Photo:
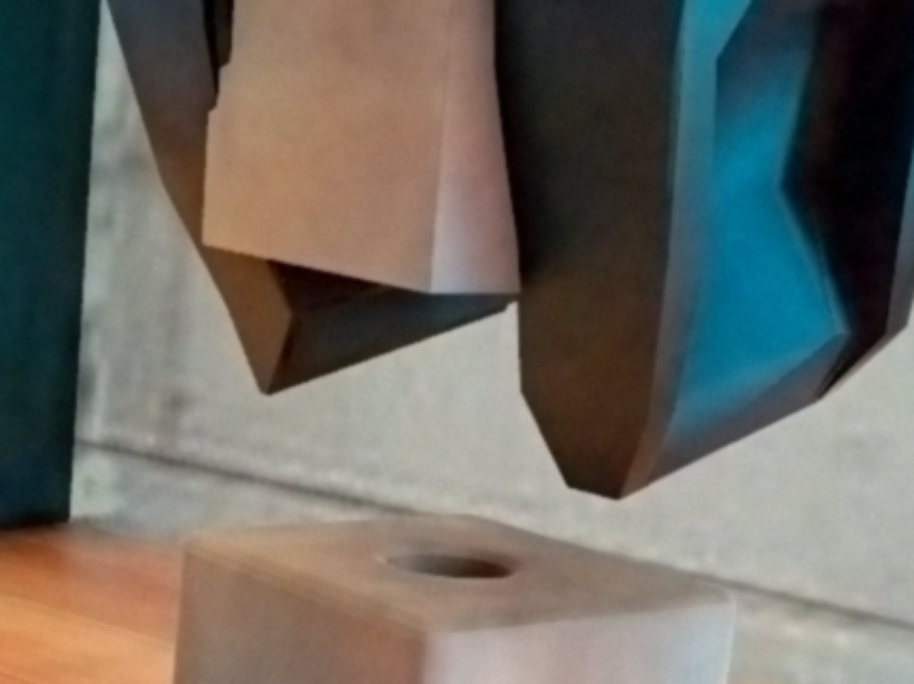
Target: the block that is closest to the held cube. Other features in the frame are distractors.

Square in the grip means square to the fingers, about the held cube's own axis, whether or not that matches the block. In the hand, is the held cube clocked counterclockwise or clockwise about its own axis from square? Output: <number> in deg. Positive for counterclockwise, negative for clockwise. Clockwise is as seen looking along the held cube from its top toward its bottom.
-6
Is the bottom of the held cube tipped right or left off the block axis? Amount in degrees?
Right, 1°
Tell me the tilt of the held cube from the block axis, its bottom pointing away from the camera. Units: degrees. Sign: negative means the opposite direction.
1
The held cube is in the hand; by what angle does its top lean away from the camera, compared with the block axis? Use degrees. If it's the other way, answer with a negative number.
-1
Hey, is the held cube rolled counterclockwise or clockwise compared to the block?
Clockwise
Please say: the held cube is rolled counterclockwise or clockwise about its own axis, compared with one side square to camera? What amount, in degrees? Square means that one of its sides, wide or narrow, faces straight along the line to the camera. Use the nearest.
Counterclockwise, 36°
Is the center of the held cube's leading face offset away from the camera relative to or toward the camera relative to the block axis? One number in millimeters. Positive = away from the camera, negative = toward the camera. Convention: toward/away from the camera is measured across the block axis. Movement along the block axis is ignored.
0
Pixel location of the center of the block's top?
(454, 559)
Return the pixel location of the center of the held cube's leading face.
(480, 268)
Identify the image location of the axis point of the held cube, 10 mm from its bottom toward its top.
(492, 122)
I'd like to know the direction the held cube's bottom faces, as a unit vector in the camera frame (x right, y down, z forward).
[-0.06, 0.97, 0.23]
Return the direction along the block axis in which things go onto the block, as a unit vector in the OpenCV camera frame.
[-0.07, 0.98, 0.20]
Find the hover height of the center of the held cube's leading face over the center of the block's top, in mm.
21 mm
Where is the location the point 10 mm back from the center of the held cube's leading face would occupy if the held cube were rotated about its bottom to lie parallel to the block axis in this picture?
(493, 122)
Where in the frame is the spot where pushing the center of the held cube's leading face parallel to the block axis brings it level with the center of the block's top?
(452, 559)
